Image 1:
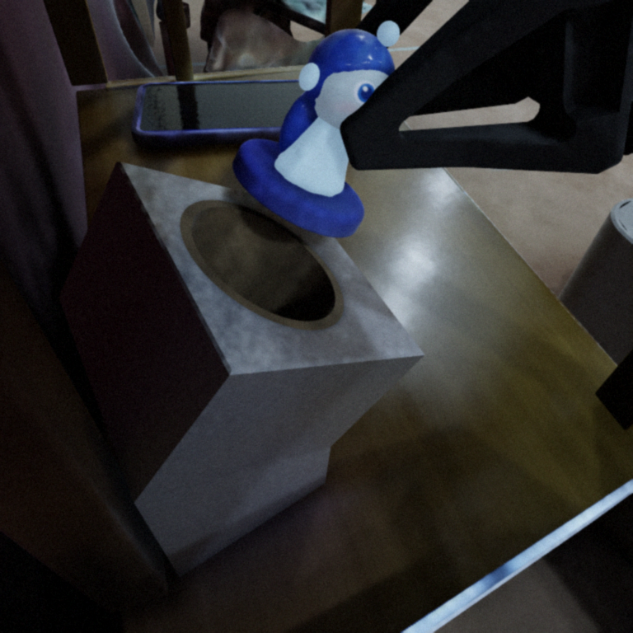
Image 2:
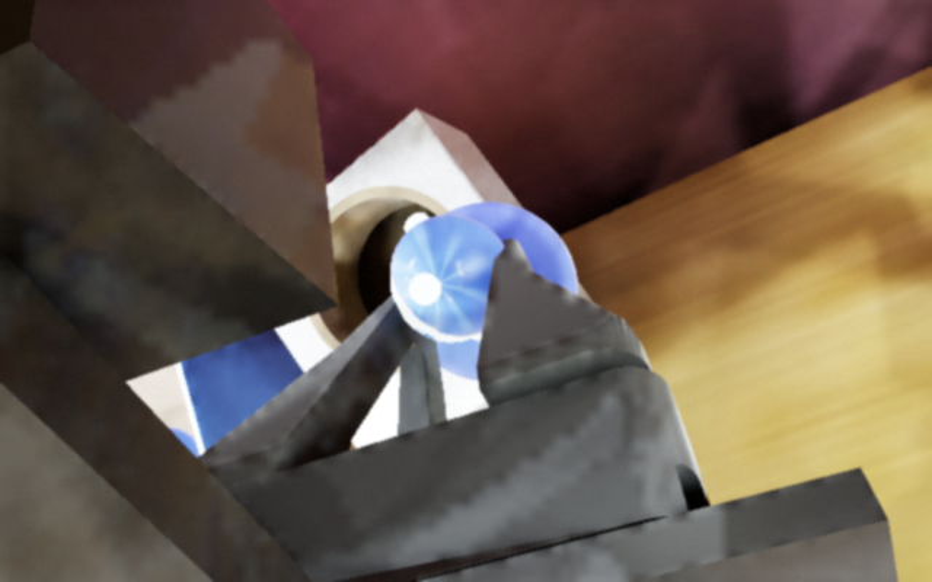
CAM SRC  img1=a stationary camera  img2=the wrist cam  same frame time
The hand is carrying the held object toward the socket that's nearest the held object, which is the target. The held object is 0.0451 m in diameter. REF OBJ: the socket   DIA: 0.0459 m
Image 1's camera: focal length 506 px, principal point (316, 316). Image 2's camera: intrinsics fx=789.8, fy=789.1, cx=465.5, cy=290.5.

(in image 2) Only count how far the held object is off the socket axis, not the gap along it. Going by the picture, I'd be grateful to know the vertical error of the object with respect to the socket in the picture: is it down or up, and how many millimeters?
Down, 7.4 mm

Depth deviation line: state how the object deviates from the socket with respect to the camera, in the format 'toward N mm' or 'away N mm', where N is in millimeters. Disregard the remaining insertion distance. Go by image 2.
toward 30.9 mm

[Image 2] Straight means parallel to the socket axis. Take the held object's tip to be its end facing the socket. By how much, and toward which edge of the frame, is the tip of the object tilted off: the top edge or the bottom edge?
4° toward the bottom edge

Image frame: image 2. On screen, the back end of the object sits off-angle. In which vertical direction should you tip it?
Down
